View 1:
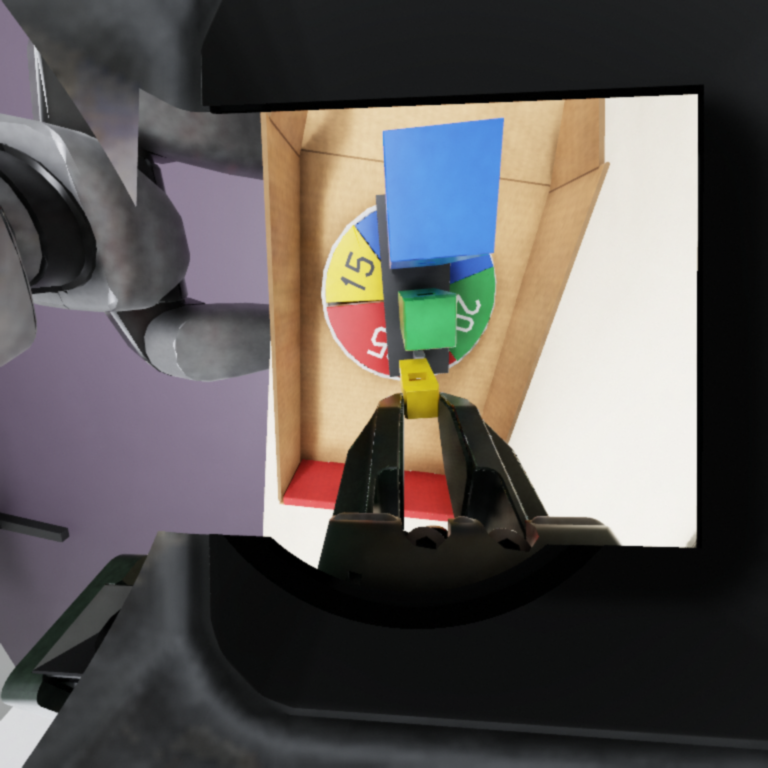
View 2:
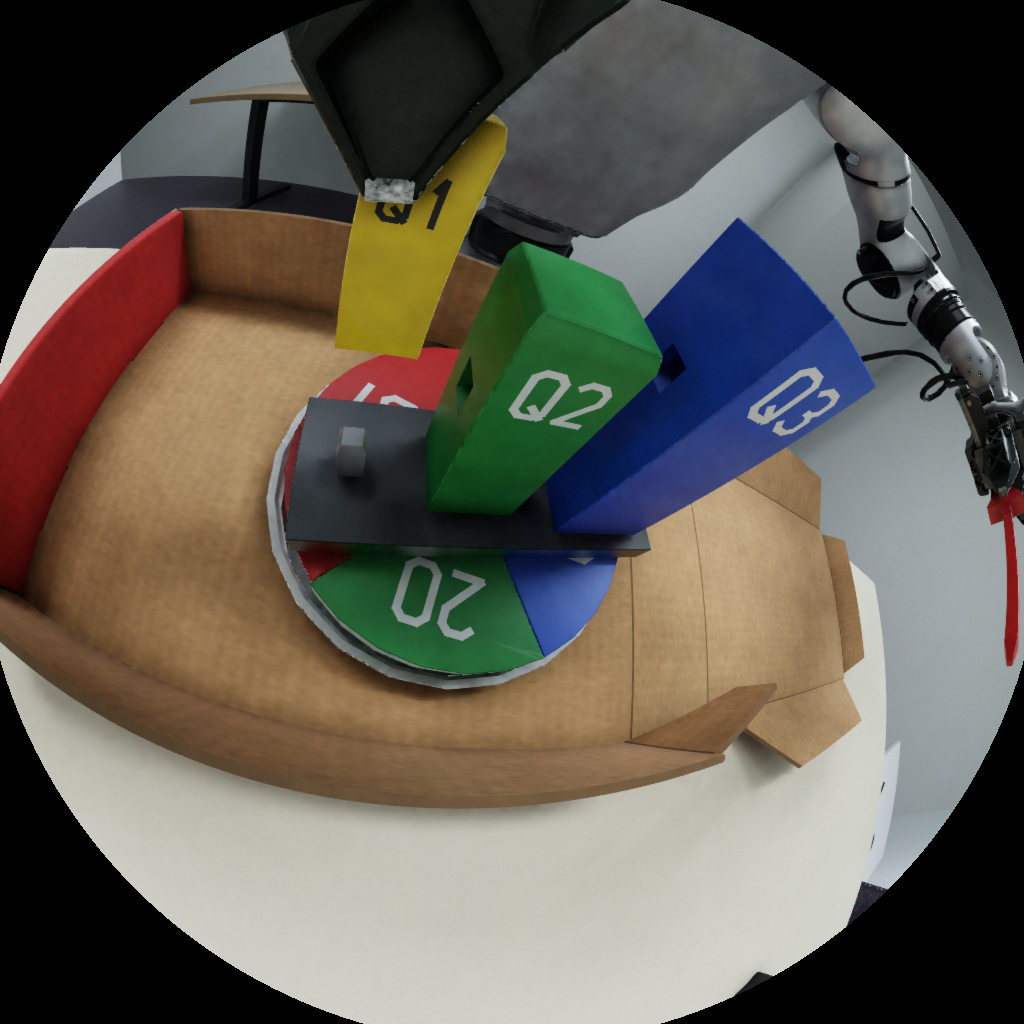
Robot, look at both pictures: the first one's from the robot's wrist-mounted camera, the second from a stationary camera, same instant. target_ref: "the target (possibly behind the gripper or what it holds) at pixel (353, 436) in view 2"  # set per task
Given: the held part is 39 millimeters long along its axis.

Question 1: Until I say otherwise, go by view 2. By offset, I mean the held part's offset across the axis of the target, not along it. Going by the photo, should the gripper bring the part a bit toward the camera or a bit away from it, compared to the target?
A bit toward the camera, 6.4 mm.
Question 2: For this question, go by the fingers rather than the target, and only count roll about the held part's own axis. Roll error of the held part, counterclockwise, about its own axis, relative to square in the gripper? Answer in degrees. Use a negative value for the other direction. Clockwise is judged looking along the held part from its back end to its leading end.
2
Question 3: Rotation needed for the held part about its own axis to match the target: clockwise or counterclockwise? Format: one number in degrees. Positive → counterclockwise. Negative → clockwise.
0
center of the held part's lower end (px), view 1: [413, 371]
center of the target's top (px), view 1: [420, 360]
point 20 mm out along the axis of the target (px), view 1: [424, 371]
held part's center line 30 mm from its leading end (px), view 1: [419, 395]
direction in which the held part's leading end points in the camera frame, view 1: [0.01, -0.37, 0.93]
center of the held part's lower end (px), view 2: [381, 327]
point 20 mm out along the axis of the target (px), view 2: [360, 371]
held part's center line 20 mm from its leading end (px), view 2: [408, 226]
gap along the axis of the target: 25.1 mm
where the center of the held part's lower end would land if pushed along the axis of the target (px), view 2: [366, 413]
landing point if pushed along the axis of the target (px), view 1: [409, 358]
